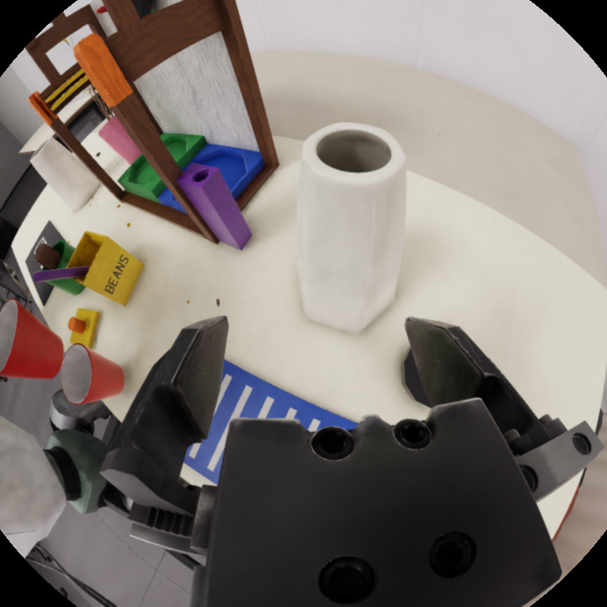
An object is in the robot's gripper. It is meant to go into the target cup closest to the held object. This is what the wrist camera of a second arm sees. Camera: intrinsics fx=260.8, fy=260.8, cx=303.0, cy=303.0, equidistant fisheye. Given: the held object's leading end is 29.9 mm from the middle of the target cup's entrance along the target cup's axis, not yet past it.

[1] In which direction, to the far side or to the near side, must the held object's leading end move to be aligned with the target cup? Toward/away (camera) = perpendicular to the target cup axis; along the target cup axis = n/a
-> Far side
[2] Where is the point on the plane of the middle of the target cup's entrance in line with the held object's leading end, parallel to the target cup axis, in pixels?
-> (79, 363)
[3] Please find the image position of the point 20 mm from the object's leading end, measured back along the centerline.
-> (33, 349)
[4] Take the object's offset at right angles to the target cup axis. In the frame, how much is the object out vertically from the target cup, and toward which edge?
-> 9.7 mm, toward the top edge
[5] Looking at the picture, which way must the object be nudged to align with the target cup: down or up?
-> Down
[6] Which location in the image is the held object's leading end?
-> (52, 356)
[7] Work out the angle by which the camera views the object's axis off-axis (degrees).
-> 58
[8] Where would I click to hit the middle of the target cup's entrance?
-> (75, 373)
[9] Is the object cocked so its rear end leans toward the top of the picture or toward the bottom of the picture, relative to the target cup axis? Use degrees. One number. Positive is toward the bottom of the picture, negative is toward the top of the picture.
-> -5
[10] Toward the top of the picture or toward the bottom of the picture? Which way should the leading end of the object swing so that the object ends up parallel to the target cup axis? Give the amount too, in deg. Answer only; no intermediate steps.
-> 5 degrees up
